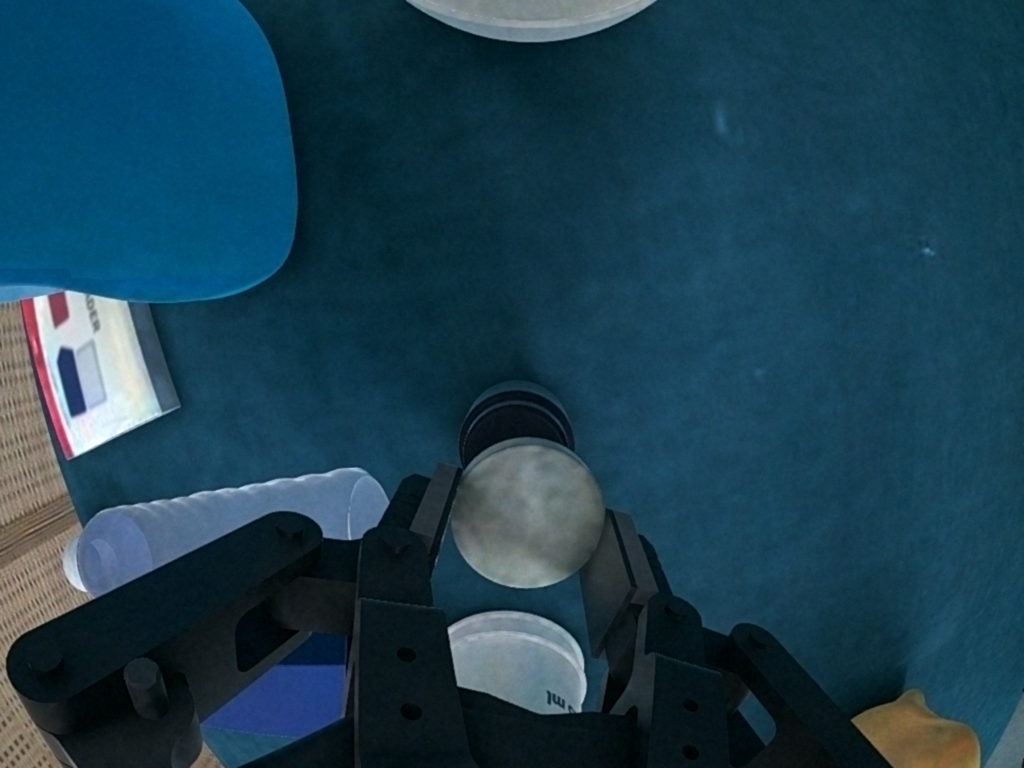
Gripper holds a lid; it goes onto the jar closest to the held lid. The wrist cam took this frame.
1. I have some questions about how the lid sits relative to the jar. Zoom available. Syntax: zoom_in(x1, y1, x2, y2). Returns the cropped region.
zoom_in(410, 320, 690, 600)
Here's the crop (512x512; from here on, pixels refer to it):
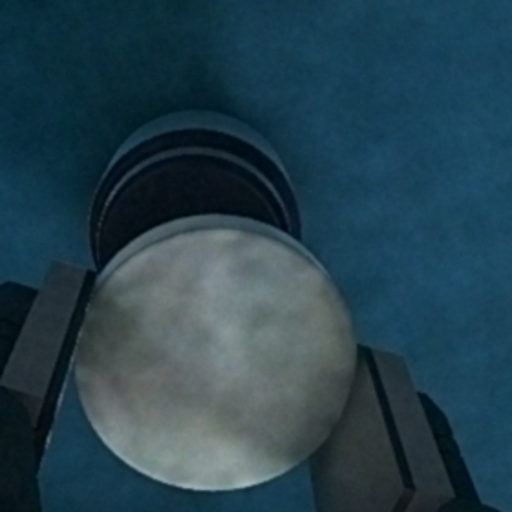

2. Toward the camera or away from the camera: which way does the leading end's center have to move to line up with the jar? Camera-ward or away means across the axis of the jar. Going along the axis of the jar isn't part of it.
Toward

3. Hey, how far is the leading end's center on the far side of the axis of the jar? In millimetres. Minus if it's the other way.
6

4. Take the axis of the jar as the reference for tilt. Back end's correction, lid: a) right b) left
b

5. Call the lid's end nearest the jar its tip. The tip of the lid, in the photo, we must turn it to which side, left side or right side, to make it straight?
right

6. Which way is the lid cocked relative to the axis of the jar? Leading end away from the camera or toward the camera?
Away

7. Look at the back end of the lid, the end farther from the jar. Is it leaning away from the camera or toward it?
Toward it
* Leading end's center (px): [213, 343]
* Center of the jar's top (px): [194, 252]
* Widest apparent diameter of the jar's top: 195 px
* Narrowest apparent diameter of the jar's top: 183 px
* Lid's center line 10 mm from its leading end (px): [216, 366]
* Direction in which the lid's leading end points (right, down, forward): [-0.02, -0.09, 1.00]
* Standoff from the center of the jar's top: 26 mm
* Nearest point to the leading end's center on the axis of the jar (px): [191, 308]
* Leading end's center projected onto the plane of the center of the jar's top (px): [212, 283]
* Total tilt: 5°
